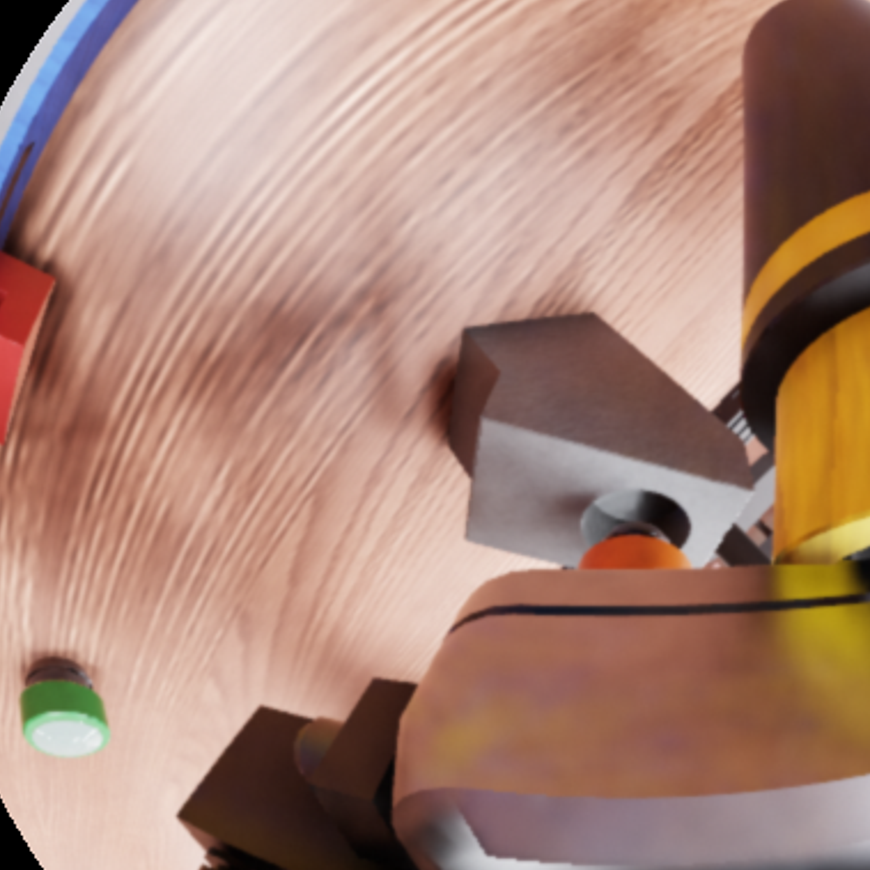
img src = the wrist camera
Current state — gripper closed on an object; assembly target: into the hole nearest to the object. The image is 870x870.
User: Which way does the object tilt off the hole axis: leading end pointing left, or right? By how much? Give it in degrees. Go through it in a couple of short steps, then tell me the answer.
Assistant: Leading end at (635, 543)
10 mm back along its center line: (635, 568)
If it were straight, that would be at (634, 570)
The difference has a component of 0.2 px right
At about 3.57 px/mm, that's 0.2 / 3.57 = 0.1 mm
Its tail end leans asin(0.1 / 10) = 1° that way, so its leading end points left
Answer: left, 1 degree
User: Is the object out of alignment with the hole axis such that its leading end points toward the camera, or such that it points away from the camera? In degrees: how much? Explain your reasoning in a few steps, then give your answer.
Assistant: Leading end at (635, 543)
10 mm back along its center line: (635, 568)
If it were straight, that would be at (634, 570)
The difference has a component of 2.4 px toward the camera
At about 2.14 px/mm, that's 2.4 / 2.14 = 1.1 mm
Its tail end leans asin(1.1 / 10) = 6° that way, so its leading end points away from the camera
Answer: away, 6 degrees
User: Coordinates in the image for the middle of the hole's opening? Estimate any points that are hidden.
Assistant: (635, 529)
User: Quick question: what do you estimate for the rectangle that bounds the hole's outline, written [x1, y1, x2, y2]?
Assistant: [580, 489, 690, 563]
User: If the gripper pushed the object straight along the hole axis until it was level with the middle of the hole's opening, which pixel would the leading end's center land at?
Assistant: (636, 529)
